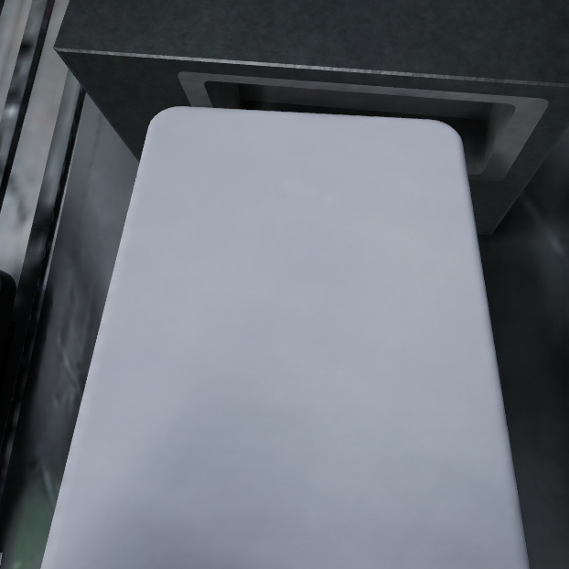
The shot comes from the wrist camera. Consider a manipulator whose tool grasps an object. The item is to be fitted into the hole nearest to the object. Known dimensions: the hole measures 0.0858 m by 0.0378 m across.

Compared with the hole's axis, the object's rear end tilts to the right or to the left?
Right

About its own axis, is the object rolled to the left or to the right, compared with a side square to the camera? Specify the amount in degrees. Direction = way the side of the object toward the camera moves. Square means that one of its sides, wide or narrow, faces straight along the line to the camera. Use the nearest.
Right, 1°

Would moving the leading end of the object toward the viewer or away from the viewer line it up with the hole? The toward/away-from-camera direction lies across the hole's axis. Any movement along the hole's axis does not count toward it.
Away

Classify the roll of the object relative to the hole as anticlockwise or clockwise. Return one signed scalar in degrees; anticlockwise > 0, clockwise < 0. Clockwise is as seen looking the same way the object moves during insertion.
-6

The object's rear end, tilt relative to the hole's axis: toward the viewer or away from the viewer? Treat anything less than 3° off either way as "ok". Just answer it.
Toward

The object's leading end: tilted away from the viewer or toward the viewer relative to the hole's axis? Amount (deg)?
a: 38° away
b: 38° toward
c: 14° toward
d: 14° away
d

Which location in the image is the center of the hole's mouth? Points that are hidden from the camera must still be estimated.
(351,131)

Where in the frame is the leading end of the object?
(302,153)

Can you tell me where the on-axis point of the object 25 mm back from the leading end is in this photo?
(299,224)

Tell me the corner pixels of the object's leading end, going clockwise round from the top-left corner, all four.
(165,102), (447,117), (417,196), (183,183)

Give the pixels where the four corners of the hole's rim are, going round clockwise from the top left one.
(202,80), (518,104), (481,175), (230,150)

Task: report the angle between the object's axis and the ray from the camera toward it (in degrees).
46°

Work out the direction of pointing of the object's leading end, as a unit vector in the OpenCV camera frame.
[0.05, -0.87, 0.48]

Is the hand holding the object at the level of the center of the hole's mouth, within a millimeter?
No

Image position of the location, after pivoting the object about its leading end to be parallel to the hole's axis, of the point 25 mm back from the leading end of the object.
(287,234)

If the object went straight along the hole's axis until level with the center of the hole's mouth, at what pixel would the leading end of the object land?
(311,108)
